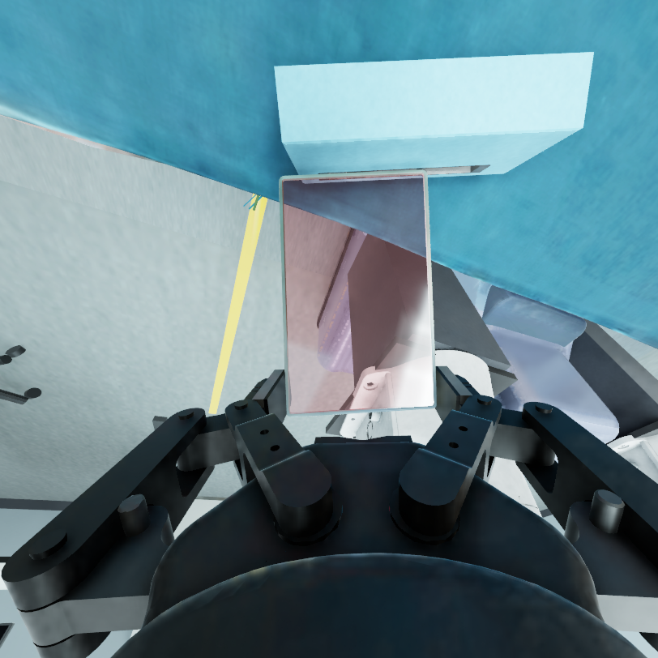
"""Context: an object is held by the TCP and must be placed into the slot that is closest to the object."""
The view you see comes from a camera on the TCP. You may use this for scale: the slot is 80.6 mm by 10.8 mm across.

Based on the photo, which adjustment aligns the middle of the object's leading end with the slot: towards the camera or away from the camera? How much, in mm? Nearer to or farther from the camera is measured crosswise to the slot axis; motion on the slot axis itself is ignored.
Away, 12.1 mm
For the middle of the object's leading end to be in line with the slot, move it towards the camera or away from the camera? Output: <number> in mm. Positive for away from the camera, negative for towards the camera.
12.1
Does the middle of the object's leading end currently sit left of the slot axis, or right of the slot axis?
Left
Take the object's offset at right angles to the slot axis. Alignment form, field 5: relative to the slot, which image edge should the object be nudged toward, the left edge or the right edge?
Right edge
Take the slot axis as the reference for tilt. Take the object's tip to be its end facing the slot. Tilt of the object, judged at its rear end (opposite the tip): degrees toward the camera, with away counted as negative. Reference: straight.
11°
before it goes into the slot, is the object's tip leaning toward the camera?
no
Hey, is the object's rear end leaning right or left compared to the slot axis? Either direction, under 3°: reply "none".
none
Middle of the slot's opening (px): [402, 172]
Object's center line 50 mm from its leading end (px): [355, 272]
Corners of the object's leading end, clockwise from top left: [278, 174], [425, 167], [422, 173], [282, 180]
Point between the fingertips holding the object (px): [360, 381]
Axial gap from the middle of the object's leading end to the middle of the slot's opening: 2.0 mm
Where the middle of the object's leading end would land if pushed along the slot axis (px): [351, 169]
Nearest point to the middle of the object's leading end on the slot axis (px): [402, 177]
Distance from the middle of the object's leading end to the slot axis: 29.2 mm
